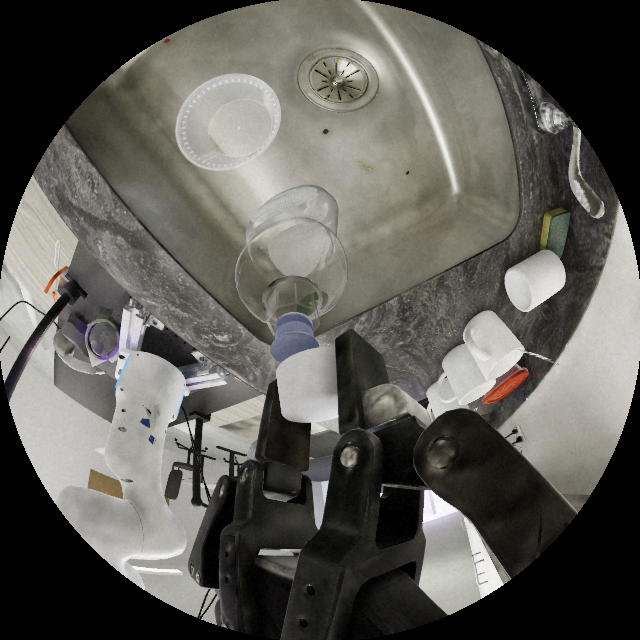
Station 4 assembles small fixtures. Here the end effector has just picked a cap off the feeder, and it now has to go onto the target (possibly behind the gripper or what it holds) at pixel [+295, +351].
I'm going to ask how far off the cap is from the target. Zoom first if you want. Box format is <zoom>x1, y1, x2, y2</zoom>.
<zoom>240, 300, 380, 440</zoom>
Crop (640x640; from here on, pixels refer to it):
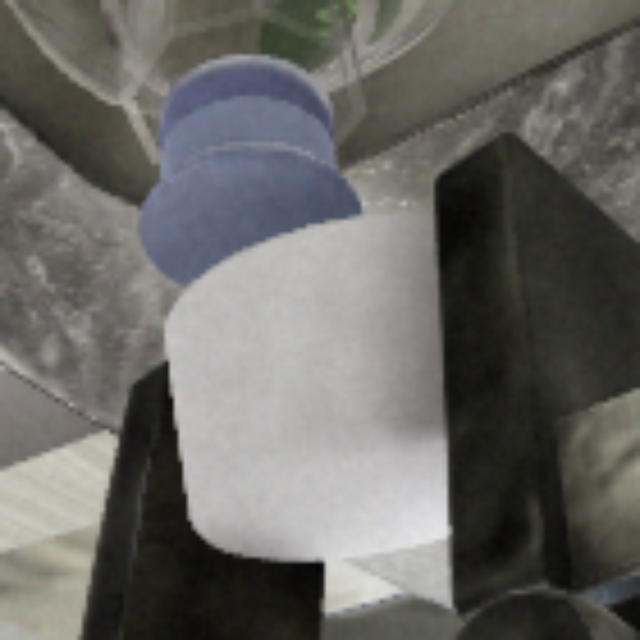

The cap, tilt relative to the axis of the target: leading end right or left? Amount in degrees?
left, 4 deg

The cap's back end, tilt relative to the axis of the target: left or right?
right

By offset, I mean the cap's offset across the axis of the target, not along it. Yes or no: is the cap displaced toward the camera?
No

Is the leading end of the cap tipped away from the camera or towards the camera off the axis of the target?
towards

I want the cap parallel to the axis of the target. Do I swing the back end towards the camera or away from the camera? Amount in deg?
towards, 8 deg
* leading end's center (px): [349, 315]
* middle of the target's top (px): [252, 235]
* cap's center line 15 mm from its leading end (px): [384, 476]
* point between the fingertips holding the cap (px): [380, 311]
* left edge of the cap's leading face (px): [166, 344]
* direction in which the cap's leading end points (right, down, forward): [-0.19, -0.75, 0.63]
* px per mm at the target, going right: 11.0
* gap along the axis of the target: 9 mm
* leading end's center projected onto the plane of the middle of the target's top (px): [338, 238]
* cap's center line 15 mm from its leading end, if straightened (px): [370, 469]
